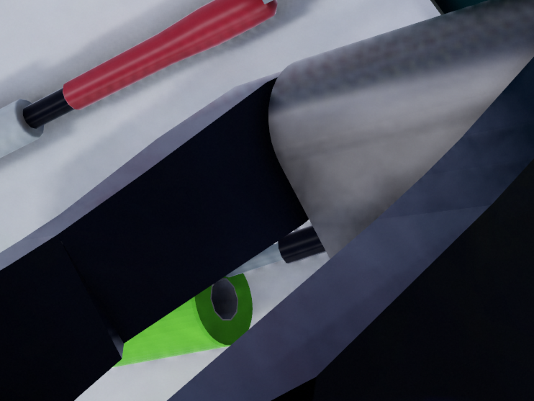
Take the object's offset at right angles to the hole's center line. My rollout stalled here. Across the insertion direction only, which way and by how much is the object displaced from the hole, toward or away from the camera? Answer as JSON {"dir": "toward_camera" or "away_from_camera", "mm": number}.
{"dir": "away_from_camera", "mm": 1}

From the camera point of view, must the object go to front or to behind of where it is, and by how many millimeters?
To front, 1 mm

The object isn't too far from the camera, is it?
Yes, it is.

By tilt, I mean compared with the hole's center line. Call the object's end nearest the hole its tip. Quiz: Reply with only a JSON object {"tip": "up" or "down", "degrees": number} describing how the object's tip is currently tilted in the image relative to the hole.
{"tip": "down", "degrees": 4}

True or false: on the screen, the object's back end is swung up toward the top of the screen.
True

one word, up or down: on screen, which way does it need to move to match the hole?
down

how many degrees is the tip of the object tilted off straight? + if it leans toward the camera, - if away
+9°

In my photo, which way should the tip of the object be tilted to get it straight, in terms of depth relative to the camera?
Away from the camera

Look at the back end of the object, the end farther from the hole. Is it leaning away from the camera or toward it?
Away
